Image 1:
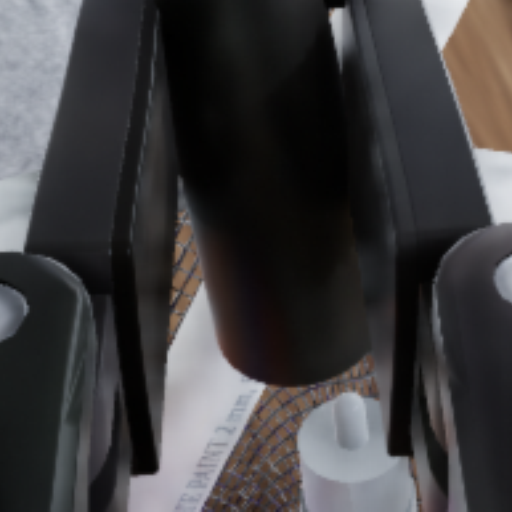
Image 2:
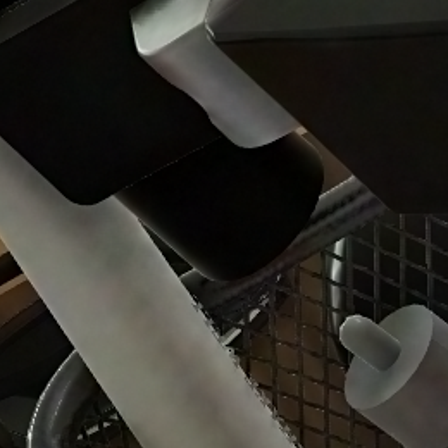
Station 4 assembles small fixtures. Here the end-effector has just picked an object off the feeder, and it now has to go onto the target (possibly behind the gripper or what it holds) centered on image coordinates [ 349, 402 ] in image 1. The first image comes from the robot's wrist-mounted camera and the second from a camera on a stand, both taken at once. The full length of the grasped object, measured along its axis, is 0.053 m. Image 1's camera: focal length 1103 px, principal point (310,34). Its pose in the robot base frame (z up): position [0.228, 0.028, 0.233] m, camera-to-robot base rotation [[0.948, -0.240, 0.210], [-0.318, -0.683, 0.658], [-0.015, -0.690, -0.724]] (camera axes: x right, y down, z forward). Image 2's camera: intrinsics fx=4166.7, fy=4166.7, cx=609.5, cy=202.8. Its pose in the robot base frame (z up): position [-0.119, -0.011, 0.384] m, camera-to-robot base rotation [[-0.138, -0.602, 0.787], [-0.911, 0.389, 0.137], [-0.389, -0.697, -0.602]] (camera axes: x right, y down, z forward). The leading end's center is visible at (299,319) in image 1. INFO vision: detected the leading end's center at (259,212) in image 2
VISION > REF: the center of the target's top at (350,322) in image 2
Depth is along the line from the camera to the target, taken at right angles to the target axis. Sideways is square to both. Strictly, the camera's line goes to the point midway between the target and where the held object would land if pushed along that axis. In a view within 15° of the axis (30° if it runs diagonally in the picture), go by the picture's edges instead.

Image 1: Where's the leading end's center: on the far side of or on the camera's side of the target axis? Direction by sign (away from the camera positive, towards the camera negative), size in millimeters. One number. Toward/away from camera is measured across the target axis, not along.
-1.4
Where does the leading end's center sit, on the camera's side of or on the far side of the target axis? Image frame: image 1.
camera's side
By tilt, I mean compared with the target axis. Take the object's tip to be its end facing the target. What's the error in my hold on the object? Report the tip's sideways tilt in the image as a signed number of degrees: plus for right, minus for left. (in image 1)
6°
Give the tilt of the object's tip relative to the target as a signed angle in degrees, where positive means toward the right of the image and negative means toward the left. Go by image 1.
+6°
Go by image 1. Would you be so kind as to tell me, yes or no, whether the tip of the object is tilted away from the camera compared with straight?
No
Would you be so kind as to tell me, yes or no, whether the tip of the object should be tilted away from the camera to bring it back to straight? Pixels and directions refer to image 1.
Yes
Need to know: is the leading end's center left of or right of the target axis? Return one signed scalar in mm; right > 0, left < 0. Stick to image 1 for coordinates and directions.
-5.8
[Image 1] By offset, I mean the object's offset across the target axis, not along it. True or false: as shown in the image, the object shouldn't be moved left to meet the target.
True
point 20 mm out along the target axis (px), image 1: (351,323)
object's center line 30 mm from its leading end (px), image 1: (257,102)
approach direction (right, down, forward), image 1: [0.01, 0.69, 0.72]
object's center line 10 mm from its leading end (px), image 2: (200,160)
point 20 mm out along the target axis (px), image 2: (273,199)
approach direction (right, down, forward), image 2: [0.39, 0.70, 0.60]
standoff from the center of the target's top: 23.5 mm
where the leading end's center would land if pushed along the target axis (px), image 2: (351,357)
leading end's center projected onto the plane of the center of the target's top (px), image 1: (303,413)
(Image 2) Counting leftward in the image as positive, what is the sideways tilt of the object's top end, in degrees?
14°
